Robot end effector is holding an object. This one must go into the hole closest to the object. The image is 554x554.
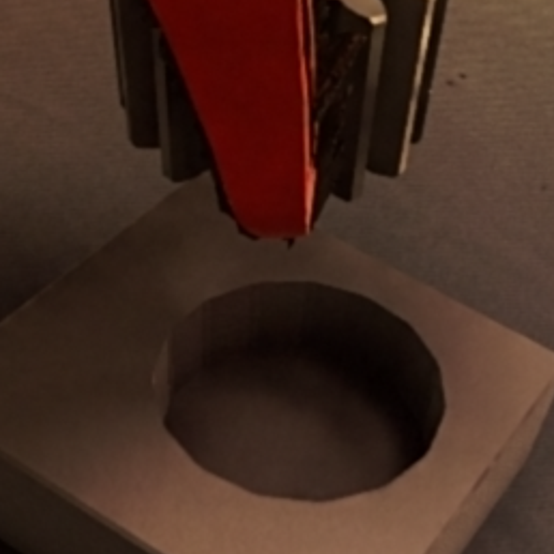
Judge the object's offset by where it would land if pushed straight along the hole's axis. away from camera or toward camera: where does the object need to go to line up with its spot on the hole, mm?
toward camera, 25.8 mm
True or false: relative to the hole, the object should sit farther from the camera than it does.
False
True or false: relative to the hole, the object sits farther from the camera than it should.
True
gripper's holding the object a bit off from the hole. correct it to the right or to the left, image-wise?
to the right
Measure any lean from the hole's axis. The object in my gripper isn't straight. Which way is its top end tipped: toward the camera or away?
Toward the camera.
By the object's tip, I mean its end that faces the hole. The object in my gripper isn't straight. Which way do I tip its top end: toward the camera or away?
Away from the camera.
